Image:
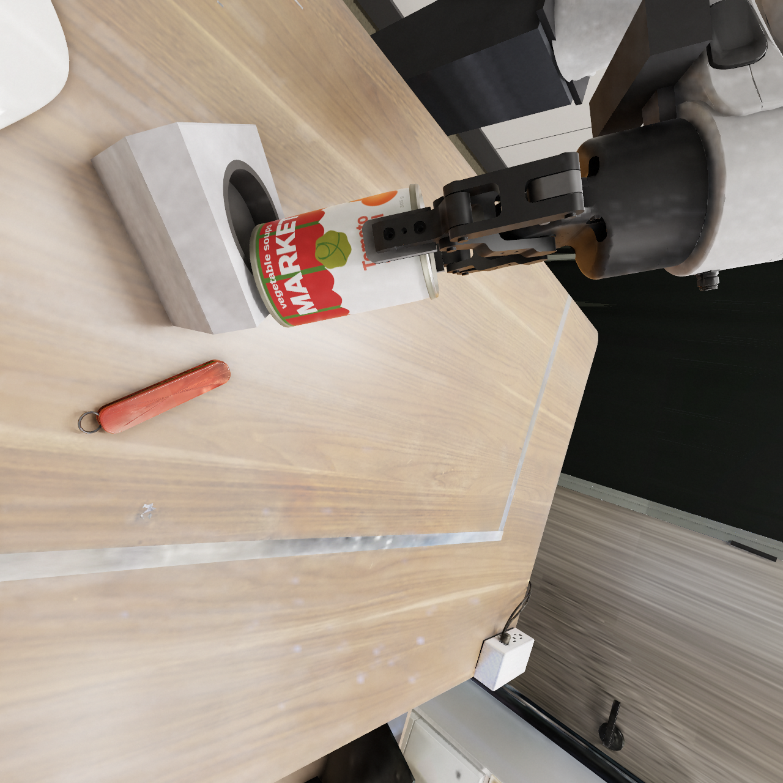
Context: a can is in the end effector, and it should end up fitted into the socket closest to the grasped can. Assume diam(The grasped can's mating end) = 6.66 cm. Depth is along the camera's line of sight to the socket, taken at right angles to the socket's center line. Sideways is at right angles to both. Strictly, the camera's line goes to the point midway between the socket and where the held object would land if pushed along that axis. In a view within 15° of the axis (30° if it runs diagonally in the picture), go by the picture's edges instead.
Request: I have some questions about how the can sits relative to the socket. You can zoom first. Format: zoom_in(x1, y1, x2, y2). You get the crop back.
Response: zoom_in(130, 140, 460, 470)
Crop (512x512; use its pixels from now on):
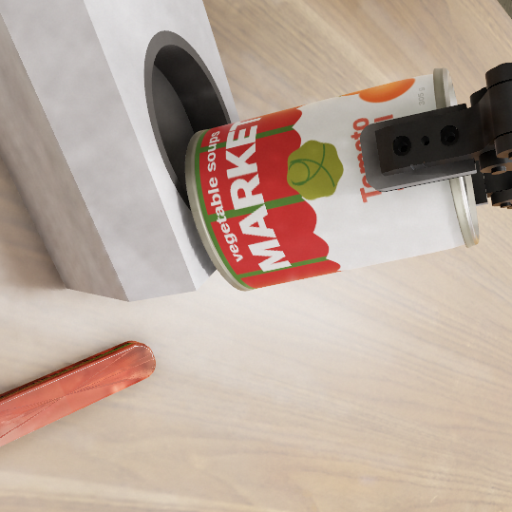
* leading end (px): (226, 213)
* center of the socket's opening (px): (199, 135)
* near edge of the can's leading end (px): (194, 224)
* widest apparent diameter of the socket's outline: 183 px
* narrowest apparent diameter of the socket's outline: 67 px
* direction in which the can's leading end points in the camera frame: [-0.97, 0.16, 0.19]
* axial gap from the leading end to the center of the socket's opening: 4.9 mm
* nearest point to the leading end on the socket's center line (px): (210, 133)
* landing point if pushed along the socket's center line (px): (216, 215)
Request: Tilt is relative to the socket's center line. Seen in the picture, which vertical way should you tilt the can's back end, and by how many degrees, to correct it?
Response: Down, 1.8°
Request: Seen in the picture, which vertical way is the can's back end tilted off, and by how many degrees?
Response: Up, 1.8°
